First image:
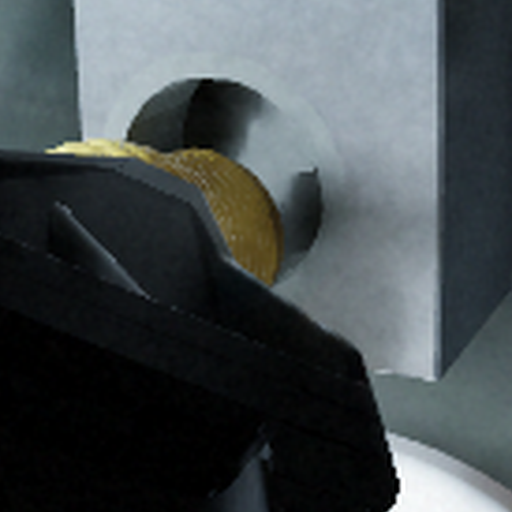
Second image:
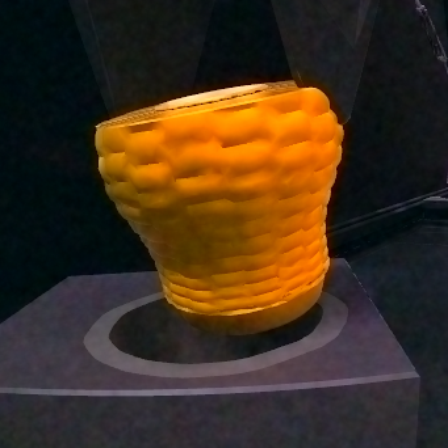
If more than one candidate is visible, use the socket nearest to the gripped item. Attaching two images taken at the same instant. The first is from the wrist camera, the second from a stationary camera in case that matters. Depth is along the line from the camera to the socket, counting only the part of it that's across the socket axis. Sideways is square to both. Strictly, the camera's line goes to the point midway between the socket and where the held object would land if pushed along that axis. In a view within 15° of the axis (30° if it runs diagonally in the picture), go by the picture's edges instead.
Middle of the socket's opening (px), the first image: [217, 188]
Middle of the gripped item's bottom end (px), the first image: [224, 232]
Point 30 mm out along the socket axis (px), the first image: [121, 246]
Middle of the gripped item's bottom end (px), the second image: [251, 297]
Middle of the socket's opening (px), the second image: [215, 318]
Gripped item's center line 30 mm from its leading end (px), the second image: [217, 130]
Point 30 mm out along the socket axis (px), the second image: [198, 144]
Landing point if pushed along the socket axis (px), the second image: [252, 311]
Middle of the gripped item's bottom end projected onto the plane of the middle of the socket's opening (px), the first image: [231, 227]

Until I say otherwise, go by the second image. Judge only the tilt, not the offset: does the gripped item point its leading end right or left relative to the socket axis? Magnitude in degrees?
Right, 6°

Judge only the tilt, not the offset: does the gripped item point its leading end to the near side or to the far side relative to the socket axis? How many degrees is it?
Far side, 10°

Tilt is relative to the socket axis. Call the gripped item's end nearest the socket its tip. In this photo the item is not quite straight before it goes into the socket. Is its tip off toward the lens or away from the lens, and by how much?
Away from the lens, 10°

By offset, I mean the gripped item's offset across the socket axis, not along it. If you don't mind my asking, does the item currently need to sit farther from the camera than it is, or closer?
closer

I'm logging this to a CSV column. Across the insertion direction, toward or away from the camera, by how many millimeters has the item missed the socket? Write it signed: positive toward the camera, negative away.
-1.6
